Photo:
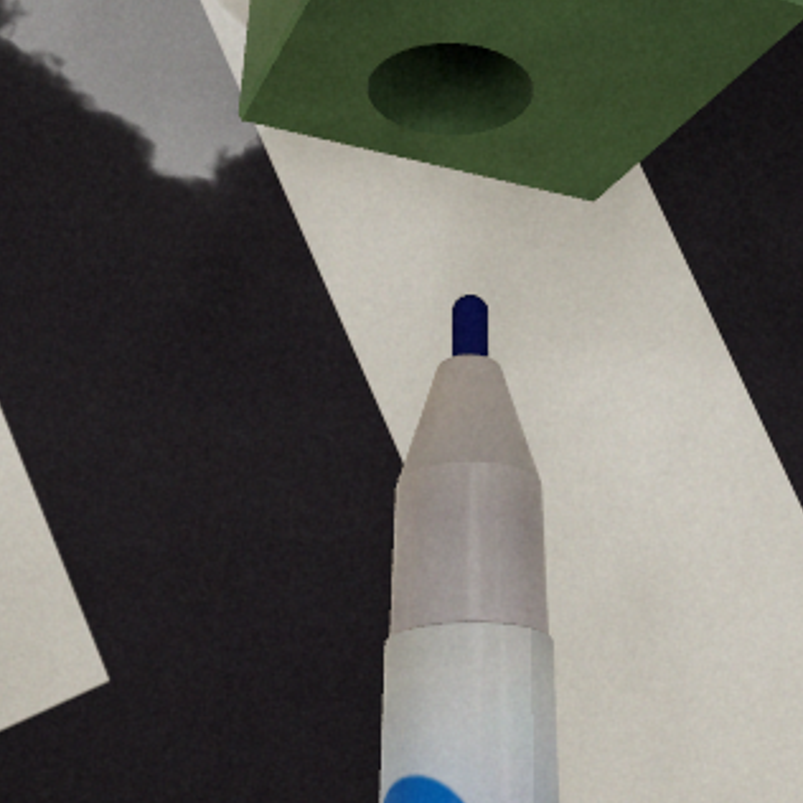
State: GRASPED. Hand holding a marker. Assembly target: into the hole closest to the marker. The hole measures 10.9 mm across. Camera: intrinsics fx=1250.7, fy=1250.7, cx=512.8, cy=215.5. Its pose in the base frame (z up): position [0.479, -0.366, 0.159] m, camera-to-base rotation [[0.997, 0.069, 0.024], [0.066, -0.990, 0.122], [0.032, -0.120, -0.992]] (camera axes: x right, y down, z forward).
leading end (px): [470, 297]
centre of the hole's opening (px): [450, 91]
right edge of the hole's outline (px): [533, 92]
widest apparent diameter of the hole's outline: 166 px
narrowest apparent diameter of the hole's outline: 92 px
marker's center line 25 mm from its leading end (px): [470, 698]
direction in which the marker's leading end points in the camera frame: [-0.02, -0.85, 0.53]
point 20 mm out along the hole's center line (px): [447, 379]
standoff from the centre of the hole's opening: 12 mm
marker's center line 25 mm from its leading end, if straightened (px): [469, 703]
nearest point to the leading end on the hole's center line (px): [448, 255]
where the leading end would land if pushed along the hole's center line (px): [470, 141]
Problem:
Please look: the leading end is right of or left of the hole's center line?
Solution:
right
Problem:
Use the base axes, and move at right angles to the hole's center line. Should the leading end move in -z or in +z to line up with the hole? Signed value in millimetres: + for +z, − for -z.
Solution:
6
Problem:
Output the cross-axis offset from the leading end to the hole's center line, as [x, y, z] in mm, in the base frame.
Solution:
[-1.4, 2.2, 5.9]
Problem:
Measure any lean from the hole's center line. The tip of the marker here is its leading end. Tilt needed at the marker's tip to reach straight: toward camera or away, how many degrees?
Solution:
Toward, 4°
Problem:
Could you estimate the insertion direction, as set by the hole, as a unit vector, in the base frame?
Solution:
[-0.06, 0.93, -0.36]
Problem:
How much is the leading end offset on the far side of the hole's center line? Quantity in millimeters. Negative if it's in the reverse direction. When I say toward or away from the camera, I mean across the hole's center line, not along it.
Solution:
6
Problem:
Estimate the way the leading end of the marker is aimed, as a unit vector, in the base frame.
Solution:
[-0.07, 0.90, -0.42]
